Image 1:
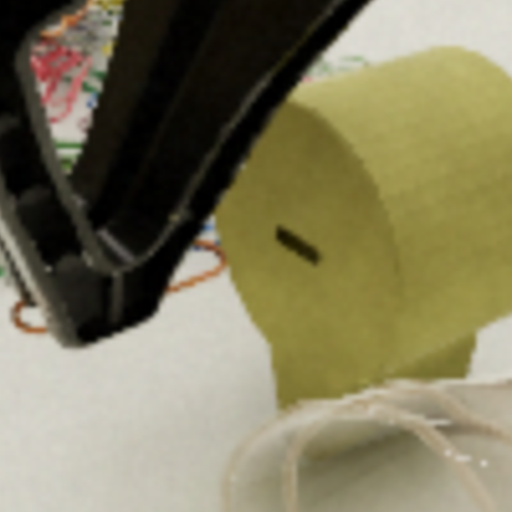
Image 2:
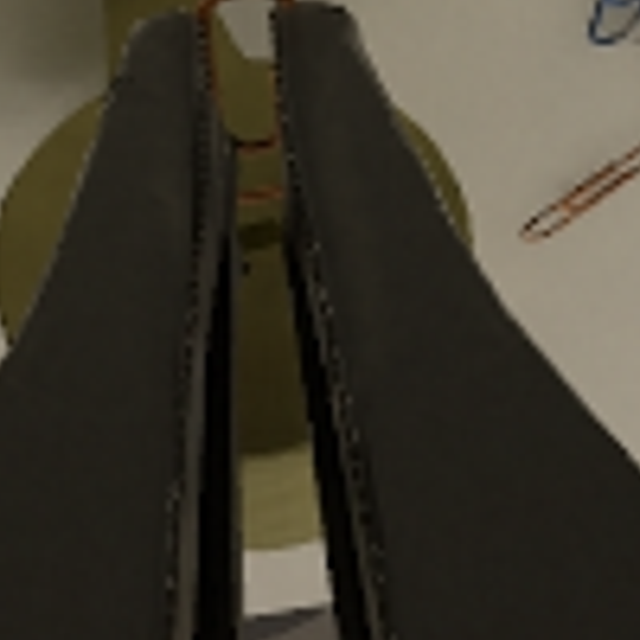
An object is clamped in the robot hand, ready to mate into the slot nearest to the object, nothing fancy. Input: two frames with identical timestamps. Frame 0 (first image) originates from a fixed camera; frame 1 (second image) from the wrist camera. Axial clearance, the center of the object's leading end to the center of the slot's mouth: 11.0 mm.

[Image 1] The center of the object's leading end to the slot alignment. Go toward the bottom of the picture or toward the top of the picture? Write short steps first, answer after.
Leading end at [221, 250], slot at [297, 245]
Gap along the axis ≈ 11.0 mm
Pushed straight in, it lands at [286, 225]
Its miss has a component of 23.3 px toward the top of the picture
Scale that way ≈ 7.18 px/mm
Offset = 23.3 / 7.18 = 3.2 mm
So: down

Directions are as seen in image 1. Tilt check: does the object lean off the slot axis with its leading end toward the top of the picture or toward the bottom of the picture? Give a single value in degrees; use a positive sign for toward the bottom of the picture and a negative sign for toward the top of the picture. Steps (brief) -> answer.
Leading end at [221, 250]
30 mm back along its center line: [26, 323]
If it were straight, that would be at [27, 329]
The difference has a component of 6.2 px toward the top of the picture
At about 8.06 px/mm, that's 6.2 / 8.06 = 0.8 mm
Its back end leans asin(0.8 / 30) = 2° that way, so its leading end points toward the bottom of the picture
So: 2

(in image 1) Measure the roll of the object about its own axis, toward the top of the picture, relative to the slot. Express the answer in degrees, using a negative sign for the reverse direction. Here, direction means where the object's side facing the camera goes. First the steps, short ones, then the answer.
Across its leading end, its midline runs from [208, 237] to [234, 263]
Matched to the slot, that would run from [208, 241] to [234, 259]
So it's rolled about 11° toward the bottom of the picture
So: -11

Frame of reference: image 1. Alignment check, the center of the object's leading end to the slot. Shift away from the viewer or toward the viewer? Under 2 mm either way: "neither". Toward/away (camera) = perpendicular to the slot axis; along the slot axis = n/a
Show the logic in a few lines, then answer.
Image 1: leading end at [221, 250], slot at [297, 245]
Image 2: leading end at [257, 198], slot at [228, 243]
Let g be the gap along the axis, d the offset away from image 1's camera, and s the offset downward in image 1
s ≈ -3.3 mm
In image 1 it looks 9.8 mm out along the axis: 0.84 g + 0.54 d + 0.01 s = 9.8
In image 2 it looks 2.9 mm across the axis (right is positive): 0.74 d - 0.68 s = 2.9
Solving: g = 11.1 mm, d = 0.9 mm
So: neither
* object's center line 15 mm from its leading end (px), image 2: [248, 109]
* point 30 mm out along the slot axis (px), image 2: [200, 62]
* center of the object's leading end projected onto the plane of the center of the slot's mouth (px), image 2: [264, 255]

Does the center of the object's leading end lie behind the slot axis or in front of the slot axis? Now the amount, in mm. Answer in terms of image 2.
in front, 1.7 mm

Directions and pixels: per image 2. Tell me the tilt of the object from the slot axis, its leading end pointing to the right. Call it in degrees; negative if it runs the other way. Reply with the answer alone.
0
